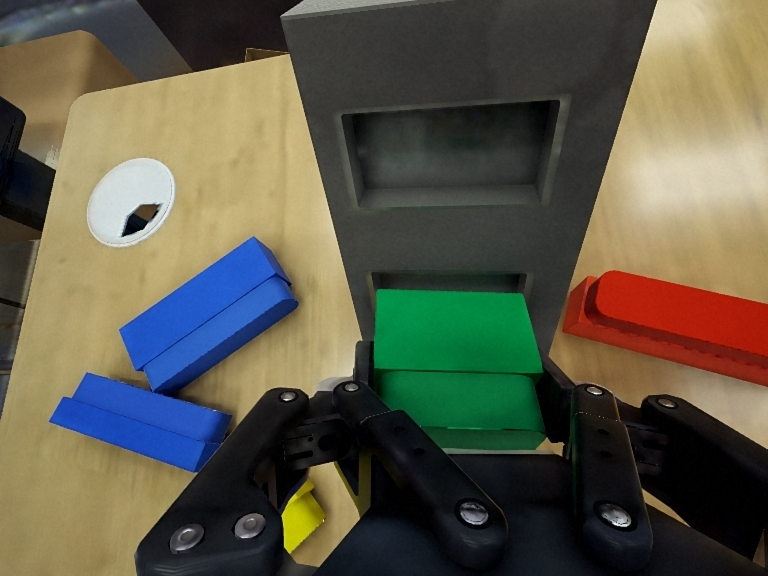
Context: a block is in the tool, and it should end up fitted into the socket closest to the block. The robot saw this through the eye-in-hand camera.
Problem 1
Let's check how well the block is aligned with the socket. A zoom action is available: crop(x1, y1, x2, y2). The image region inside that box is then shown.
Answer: crop(280, 150, 580, 450)
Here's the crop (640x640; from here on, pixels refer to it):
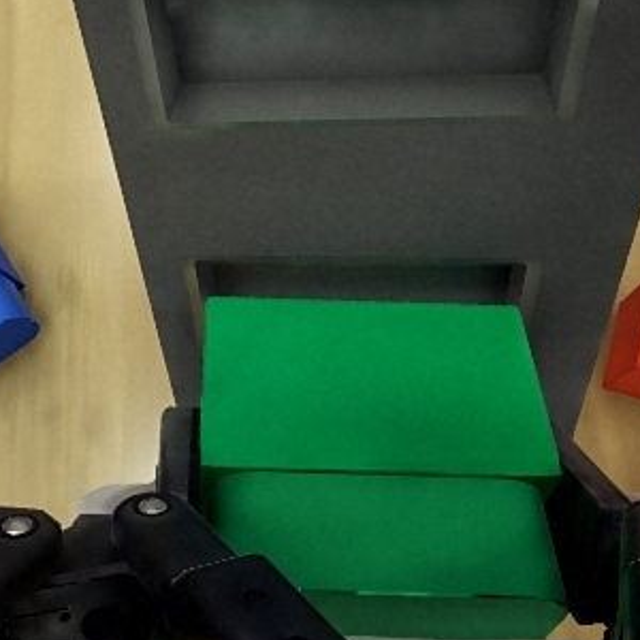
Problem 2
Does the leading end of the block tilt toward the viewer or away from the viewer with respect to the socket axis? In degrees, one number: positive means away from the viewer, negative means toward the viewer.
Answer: -5
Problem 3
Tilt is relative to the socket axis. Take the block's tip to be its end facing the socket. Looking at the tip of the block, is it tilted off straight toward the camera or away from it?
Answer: Toward
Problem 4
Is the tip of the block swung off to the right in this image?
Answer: No.
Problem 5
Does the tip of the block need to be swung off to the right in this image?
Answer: Yes.
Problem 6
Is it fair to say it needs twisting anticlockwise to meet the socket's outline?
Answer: Yes
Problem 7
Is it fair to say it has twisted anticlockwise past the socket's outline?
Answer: No
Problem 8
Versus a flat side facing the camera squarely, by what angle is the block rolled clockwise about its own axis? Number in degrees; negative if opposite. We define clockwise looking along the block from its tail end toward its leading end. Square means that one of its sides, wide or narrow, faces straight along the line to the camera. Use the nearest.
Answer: 11
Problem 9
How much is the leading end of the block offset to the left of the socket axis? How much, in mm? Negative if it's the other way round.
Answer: 0.4
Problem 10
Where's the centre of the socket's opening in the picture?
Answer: [354, 321]
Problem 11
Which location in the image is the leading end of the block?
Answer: [352, 346]
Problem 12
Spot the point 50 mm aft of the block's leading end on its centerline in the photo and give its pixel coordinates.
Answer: [374, 576]
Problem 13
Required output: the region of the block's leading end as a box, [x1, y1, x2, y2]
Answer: [205, 295, 520, 391]
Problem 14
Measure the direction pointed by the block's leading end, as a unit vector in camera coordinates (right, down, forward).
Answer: [0.02, -0.76, 0.64]
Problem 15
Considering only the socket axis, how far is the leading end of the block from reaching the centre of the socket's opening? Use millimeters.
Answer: 7.1 mm
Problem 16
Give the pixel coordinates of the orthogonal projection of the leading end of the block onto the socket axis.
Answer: [354, 345]
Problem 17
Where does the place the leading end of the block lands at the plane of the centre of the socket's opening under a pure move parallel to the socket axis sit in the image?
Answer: [353, 322]
